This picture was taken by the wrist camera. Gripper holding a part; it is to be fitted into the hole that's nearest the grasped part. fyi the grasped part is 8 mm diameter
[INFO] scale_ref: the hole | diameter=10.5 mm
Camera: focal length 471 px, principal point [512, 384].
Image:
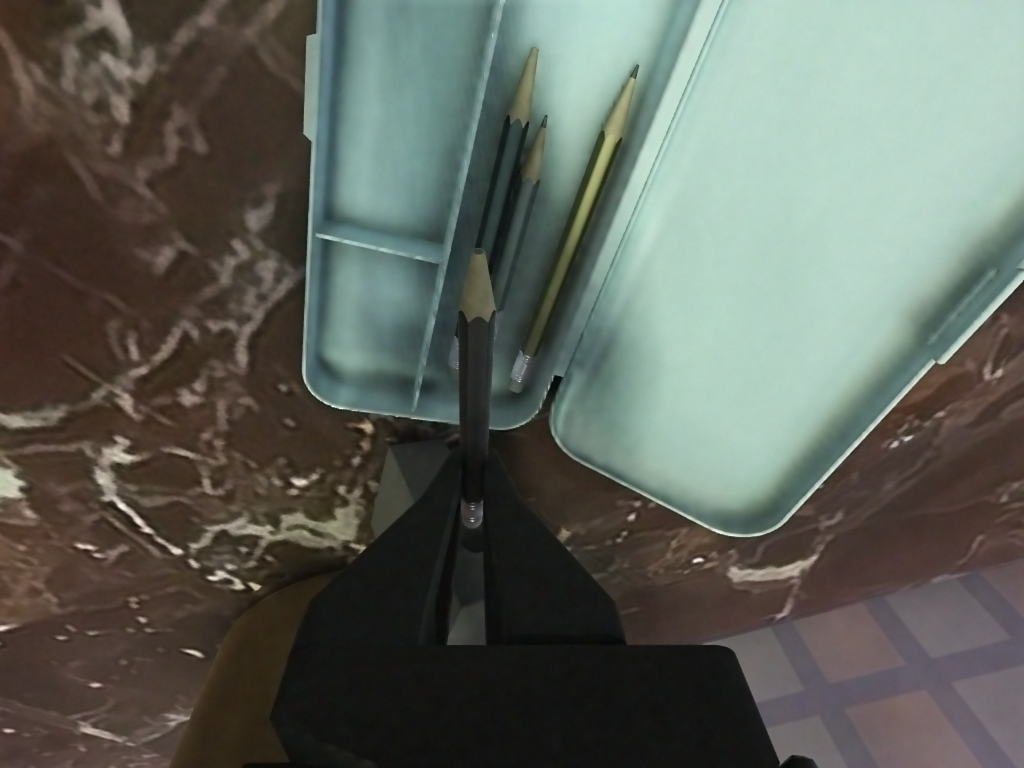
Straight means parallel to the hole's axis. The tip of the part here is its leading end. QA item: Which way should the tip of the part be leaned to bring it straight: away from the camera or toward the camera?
The tip should be leaned 16° toward the camera.
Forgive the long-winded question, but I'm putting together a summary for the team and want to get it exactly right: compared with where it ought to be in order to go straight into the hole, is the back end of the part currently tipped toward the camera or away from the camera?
Toward
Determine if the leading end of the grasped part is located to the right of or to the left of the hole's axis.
left
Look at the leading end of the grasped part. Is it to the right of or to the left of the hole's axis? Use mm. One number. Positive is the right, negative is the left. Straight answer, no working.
-3.6
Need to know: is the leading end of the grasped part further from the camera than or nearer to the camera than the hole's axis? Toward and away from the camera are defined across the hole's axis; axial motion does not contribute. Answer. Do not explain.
nearer
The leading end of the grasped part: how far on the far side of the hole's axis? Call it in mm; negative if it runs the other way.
-2.7
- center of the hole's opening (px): [474, 540]
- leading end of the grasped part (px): [472, 520]
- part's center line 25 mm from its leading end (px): [473, 482]
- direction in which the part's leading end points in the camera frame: [-0.07, 0.69, 0.72]
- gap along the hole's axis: 12.8 mm
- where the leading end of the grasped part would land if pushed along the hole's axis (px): [463, 542]
